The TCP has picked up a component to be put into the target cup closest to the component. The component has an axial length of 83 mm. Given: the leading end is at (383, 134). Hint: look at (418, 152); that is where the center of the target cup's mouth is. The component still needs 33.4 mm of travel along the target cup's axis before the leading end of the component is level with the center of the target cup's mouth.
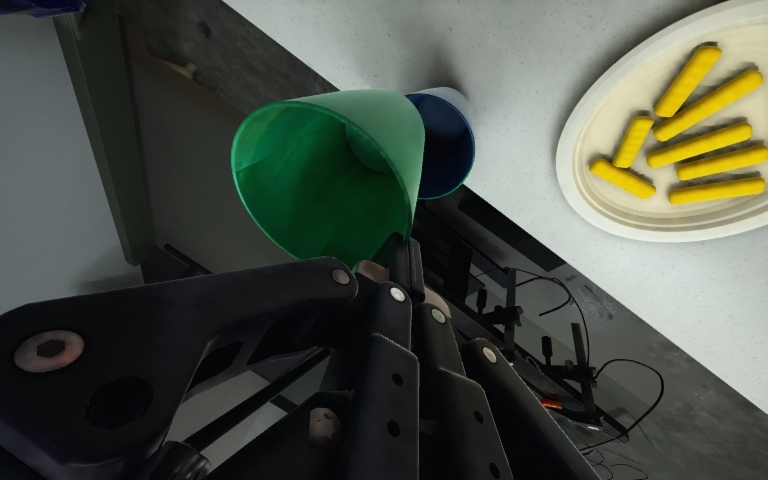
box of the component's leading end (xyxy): [344, 87, 425, 173]
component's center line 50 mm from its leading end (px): (350, 170)
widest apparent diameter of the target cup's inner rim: 105 px
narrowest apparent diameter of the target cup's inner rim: 98 px
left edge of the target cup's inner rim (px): (370, 145)
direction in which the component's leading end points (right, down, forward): [0.32, -0.61, 0.72]
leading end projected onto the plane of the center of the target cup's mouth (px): (400, 117)
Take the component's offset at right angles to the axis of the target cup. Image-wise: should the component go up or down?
Down
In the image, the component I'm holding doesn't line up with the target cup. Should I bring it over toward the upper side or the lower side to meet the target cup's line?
lower
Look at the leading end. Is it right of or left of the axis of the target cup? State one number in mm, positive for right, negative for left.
-15.0
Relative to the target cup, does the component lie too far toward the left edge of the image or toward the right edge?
It lies too far toward the left edge.
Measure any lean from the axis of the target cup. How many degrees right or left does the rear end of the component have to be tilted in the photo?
2° left.
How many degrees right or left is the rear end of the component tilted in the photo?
2° right.
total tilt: 2 deg
